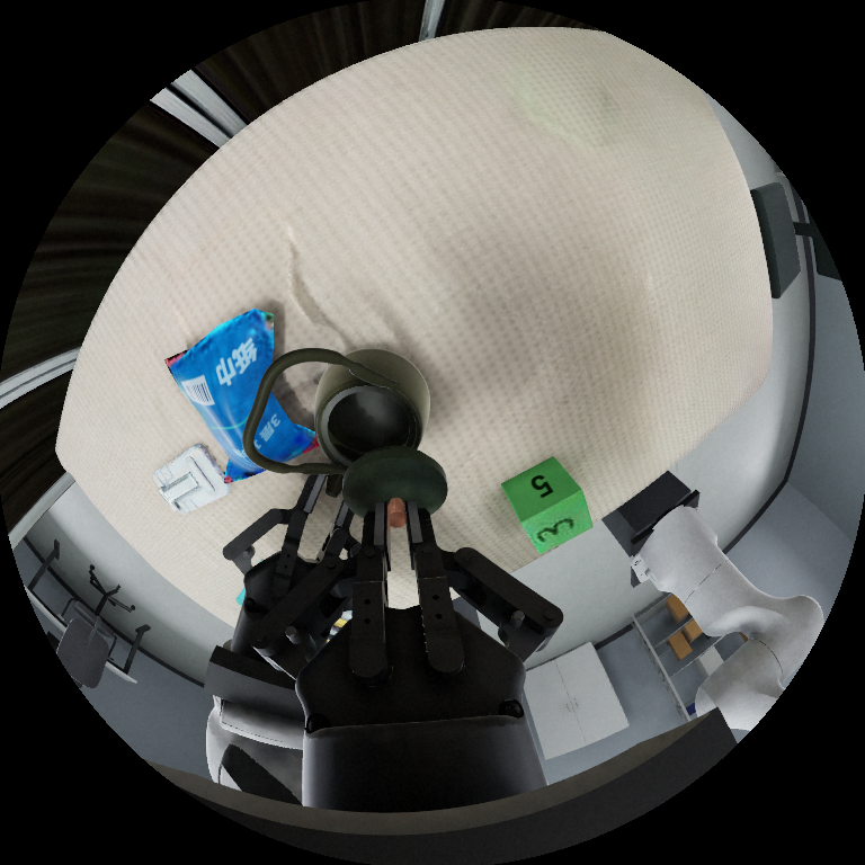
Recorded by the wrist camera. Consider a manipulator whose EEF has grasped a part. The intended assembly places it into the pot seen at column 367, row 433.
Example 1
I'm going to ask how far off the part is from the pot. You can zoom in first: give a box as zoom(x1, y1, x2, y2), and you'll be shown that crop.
zoom(260, 330, 490, 560)
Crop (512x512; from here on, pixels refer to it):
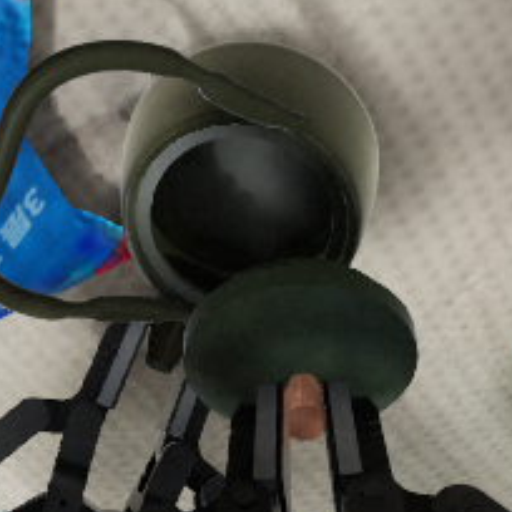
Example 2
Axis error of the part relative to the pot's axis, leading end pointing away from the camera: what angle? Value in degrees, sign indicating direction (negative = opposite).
-13
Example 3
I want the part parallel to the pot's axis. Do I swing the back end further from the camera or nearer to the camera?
nearer
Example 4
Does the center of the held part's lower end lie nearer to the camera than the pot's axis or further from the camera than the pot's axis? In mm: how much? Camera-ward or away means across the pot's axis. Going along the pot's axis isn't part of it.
further, 17.4 mm
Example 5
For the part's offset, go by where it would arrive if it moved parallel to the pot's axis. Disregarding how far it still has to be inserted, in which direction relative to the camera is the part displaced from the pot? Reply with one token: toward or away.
away
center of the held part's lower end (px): (299, 329)
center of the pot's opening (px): (239, 230)
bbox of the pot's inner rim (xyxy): [131, 125, 348, 320]
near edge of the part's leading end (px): (307, 257)
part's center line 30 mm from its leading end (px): (303, 413)
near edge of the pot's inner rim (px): (245, 123)
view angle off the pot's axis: 27°
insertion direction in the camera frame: [-0.12, -0.44, 0.89]
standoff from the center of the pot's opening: 27.4 mm
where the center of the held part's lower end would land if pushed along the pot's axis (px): (298, 281)
